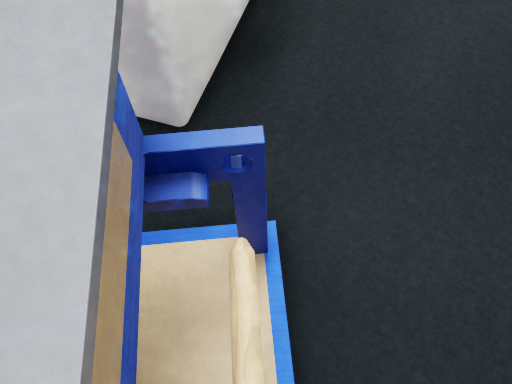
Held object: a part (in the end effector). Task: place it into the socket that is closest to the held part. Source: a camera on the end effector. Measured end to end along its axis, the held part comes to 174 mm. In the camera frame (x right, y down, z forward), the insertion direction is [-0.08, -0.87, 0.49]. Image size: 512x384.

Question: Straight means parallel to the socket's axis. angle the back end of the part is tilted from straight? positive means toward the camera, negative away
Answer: +15°
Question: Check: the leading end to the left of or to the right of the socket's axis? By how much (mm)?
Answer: 0.3 mm left
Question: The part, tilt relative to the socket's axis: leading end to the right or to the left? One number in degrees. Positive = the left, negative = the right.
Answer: -1
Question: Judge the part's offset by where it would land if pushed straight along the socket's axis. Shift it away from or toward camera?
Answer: Away
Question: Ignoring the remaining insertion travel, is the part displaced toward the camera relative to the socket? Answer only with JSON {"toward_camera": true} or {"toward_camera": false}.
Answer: {"toward_camera": true}
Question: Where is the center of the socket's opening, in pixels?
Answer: (236, 163)
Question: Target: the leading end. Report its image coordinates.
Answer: (241, 240)
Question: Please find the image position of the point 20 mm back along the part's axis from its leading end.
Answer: (243, 294)
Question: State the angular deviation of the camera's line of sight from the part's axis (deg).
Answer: 51
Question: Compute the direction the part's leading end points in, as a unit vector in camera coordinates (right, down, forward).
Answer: [-0.06, -0.71, 0.70]
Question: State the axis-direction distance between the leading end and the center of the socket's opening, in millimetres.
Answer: 33.2
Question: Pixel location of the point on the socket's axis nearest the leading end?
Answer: (242, 247)
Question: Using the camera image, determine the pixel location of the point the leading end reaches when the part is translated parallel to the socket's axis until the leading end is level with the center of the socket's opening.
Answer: (234, 154)
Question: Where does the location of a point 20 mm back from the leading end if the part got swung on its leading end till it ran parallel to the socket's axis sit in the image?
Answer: (245, 301)
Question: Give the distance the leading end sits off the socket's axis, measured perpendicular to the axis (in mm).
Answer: 6.2
